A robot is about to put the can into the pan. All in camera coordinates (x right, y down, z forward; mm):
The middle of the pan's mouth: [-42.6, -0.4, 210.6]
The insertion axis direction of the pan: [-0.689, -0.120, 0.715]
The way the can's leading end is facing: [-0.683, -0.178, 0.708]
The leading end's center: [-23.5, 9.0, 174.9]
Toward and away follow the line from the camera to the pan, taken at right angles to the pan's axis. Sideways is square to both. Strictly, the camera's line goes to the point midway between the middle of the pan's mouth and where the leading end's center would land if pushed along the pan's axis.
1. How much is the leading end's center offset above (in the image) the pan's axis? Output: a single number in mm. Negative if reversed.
-7
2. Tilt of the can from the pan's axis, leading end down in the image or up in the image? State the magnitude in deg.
up, 3°
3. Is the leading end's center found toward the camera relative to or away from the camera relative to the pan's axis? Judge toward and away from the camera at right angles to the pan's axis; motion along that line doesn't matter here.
toward
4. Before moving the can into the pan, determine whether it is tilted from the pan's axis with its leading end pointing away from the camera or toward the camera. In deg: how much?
toward, 1°
